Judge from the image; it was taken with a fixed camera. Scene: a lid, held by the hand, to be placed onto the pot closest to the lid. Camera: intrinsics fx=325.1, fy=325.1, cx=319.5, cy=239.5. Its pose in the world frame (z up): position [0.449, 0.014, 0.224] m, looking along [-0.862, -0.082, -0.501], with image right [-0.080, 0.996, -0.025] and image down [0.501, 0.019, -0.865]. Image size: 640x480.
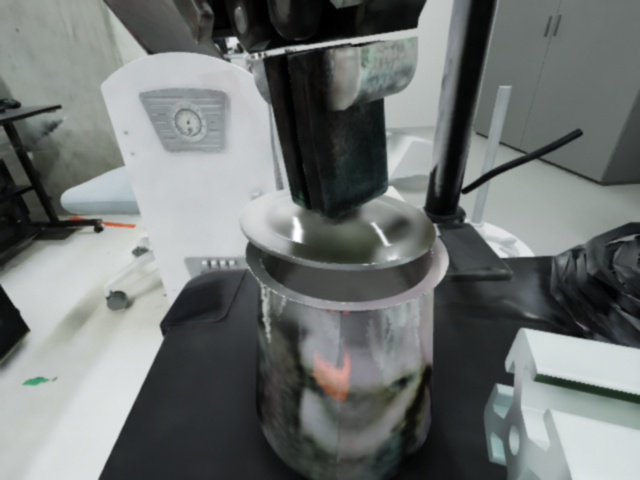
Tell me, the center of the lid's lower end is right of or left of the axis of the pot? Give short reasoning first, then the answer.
Leading end at [336, 220], pot at [345, 242]
Gap along the axis ≈ 3.6 mm
Pushed straight on, it lands at [336, 231]
Its miss has a component of 8.6 px left
Scale that way ≈ 3.47 px/mm
Offset = 8.6 / 3.47 = 2.5 mm
Answer: left
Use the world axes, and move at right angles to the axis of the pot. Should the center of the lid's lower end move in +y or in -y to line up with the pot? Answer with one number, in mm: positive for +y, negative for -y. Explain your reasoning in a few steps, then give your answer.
Move right ≈ 2.5 mm, along [-0.02, 1.00, 0.00]
Move away from the camera ≈ -6.6 mm, along [-1.00, -0.02, 0.00]
y: 2.5 × 1.0 + -6.6 × -0.02 = 2.6 mm
Answer: 2.6
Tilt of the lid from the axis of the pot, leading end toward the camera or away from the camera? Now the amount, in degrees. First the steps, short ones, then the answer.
Leading end at [336, 220]
10 mm back along its center line: [339, 187]
If it were straight, that would be at [336, 188]
The difference has a component of 0.8 px away from the camera
At about 1.31 px/mm, that's 0.8 / 1.31 = 0.6 mm
Its top leans asin(0.6 / 10) = 3° that way, so its leading end points toward the camera
Answer: toward, 3°
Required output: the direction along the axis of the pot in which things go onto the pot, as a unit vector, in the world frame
[0.00, 0.00, -1.00]
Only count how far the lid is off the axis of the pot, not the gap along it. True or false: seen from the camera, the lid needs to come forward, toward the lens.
True
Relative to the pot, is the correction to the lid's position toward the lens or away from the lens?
Toward the lens
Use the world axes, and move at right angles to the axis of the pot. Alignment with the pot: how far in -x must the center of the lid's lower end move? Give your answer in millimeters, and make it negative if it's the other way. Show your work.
Move right ≈ 2.5 mm, along [-0.02, 1.00, 0.00]
Move away from the camera ≈ -6.6 mm, along [-1.00, -0.02, 0.00]
x: 2.5 × -0.02 + -6.6 × -1.0 = 6.6 mm
Answer: -6.6
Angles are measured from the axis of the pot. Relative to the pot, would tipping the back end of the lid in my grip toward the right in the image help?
No
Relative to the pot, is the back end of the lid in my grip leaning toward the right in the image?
Yes
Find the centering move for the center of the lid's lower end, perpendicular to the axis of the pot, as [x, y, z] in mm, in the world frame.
[6.5, 2.6, 0.0]
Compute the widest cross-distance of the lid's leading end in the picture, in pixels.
196 px
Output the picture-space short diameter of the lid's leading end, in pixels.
79 px
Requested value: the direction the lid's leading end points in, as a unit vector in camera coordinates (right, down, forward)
[-0.05, 0.89, 0.45]
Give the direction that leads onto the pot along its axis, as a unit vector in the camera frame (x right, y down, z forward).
[0.02, 0.87, 0.50]
